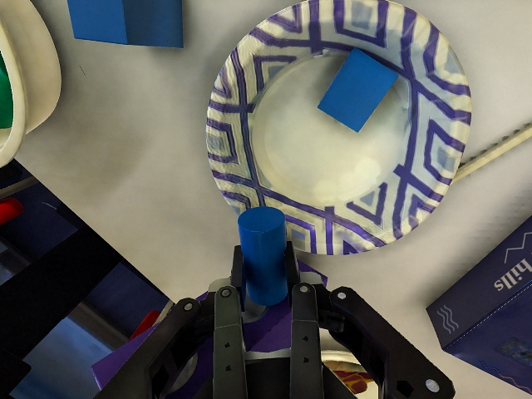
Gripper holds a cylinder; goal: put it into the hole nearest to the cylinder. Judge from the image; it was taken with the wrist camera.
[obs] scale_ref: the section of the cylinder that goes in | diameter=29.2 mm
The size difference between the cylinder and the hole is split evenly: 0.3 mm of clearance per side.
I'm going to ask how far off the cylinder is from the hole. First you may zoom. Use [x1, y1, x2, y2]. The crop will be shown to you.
[190, 220, 350, 380]
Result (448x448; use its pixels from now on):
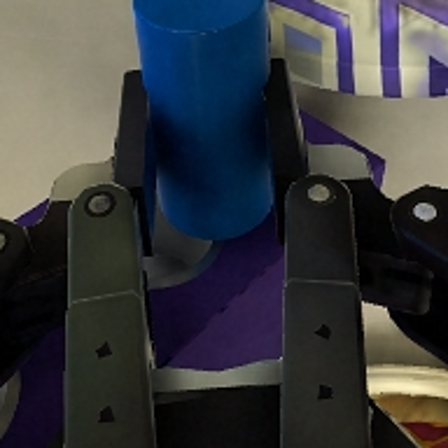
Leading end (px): (216, 195)
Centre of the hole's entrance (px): (153, 226)
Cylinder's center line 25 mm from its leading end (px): (209, 118)
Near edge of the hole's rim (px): (149, 278)
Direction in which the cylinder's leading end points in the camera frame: [0.07, 0.88, 0.47]
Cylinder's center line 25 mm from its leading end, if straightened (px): (221, 118)
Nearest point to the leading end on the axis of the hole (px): (153, 219)
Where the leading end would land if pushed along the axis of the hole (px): (216, 202)
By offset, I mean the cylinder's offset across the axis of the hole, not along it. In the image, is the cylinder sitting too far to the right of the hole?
Yes
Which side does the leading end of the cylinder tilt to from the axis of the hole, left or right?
Right
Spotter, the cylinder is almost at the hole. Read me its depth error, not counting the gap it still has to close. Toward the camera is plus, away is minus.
-8.4 mm
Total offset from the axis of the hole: 17.6 mm
